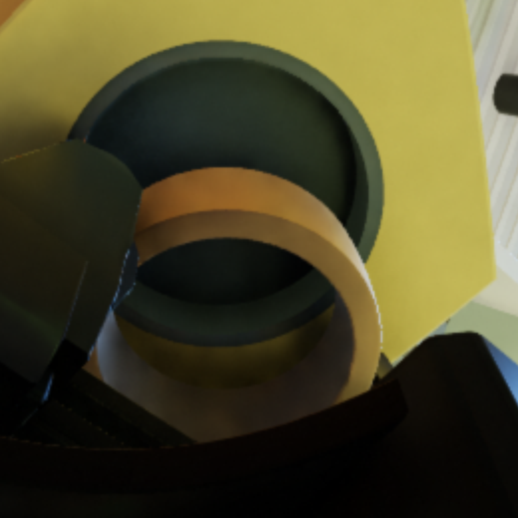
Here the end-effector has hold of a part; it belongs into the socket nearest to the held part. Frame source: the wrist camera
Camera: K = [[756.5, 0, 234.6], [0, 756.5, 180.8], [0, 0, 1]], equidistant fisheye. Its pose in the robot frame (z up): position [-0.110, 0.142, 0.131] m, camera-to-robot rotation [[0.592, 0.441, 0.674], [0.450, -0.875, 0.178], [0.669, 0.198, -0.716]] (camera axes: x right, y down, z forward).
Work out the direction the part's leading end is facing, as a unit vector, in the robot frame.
[0.46, 0.46, -0.76]
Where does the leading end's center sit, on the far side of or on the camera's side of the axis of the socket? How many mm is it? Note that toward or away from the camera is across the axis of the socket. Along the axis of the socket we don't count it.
13.4 mm to the far side
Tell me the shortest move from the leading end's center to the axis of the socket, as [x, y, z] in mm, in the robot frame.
[-8.8, 10.0, 0.6]
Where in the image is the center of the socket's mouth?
(220, 206)
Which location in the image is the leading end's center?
(223, 297)
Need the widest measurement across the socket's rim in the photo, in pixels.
297
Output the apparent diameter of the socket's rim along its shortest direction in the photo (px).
276
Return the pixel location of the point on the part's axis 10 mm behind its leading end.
(224, 334)
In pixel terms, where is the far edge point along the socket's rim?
(227, 334)
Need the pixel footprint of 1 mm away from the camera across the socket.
6.7
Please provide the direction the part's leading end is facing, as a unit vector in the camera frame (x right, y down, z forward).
[-0.03, -0.35, 0.94]
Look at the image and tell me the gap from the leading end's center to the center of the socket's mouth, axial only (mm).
2.1
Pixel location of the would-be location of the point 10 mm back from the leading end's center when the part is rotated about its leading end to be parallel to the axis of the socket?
(225, 333)
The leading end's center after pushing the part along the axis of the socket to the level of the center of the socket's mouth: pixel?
(223, 290)
